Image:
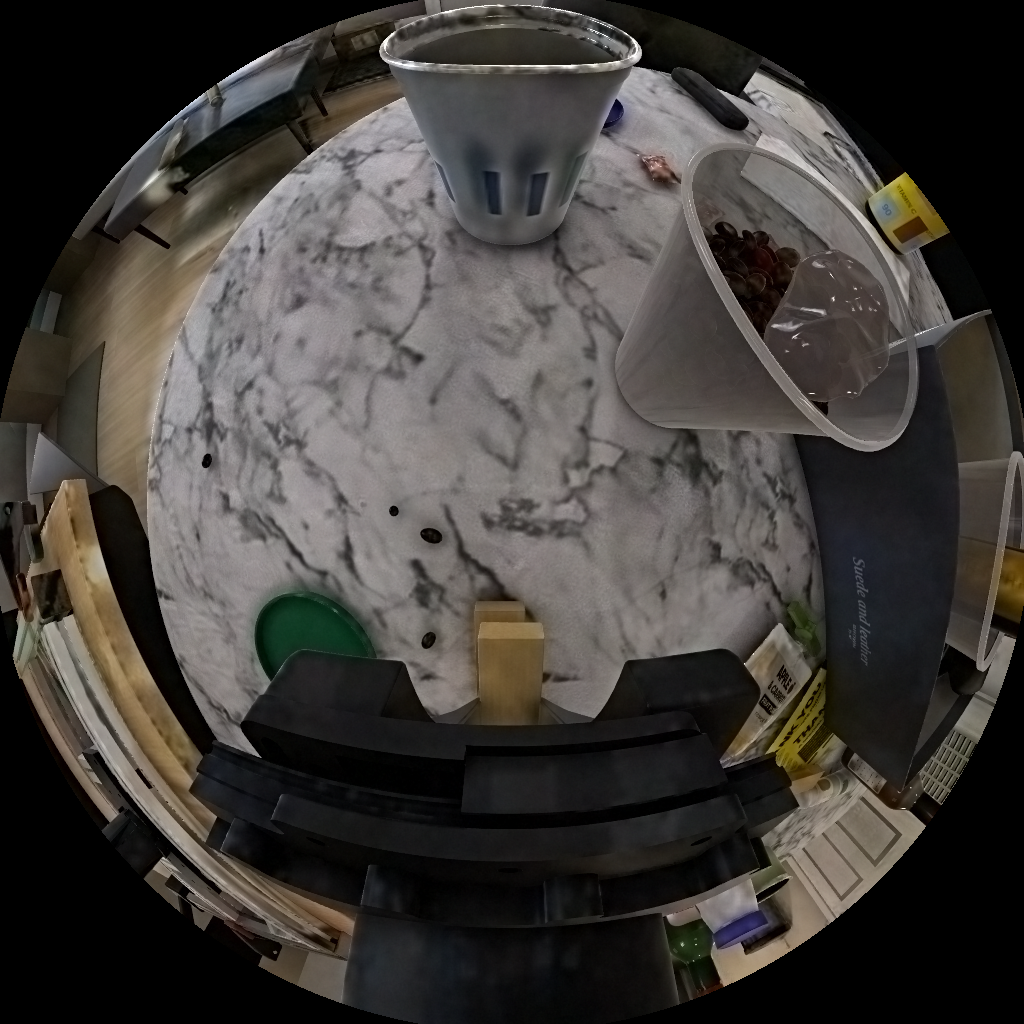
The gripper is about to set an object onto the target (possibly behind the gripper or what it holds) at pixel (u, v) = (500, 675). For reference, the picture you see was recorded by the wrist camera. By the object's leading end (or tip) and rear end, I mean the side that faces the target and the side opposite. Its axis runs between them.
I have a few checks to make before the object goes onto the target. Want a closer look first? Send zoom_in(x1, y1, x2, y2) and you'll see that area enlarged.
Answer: zoom_in(360, 520, 670, 830)
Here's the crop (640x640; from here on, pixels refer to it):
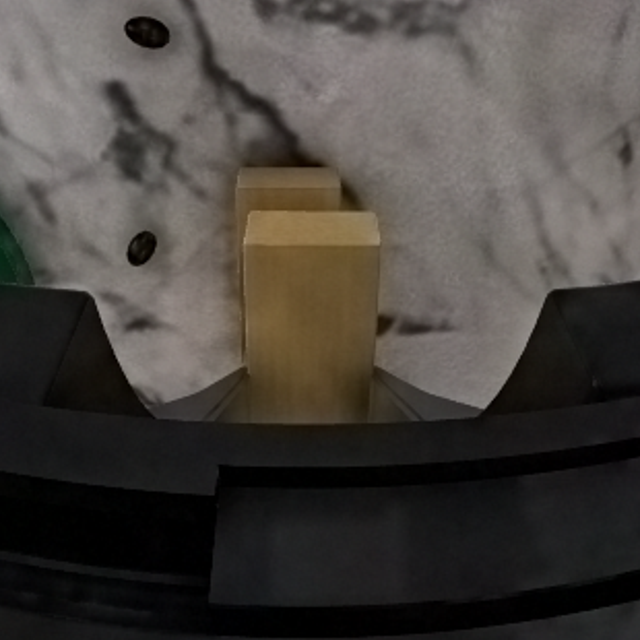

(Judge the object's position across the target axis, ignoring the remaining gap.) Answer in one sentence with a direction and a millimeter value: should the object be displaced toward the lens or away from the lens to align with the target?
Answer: It should be displaced 5.5 mm away from the lens.

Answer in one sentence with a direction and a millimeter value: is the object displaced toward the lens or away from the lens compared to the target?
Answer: It is displaced 5.5 mm toward the lens.

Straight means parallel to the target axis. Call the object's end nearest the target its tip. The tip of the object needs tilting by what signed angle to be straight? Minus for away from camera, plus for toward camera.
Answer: -3°

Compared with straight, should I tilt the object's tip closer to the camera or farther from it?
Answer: Farther from the camera.

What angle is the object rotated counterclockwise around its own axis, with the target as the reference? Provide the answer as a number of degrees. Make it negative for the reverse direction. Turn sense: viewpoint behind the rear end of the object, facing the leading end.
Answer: -1

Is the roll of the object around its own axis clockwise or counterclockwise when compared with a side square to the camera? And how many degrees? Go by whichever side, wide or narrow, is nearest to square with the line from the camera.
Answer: clockwise, 1°
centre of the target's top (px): (290, 321)
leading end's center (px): (310, 358)
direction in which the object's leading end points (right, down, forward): [0.00, -0.14, 0.99]
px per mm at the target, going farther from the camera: 3.3
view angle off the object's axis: 37°
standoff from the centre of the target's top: 25.1 mm
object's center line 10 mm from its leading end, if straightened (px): (311, 384)
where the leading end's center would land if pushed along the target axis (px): (308, 303)
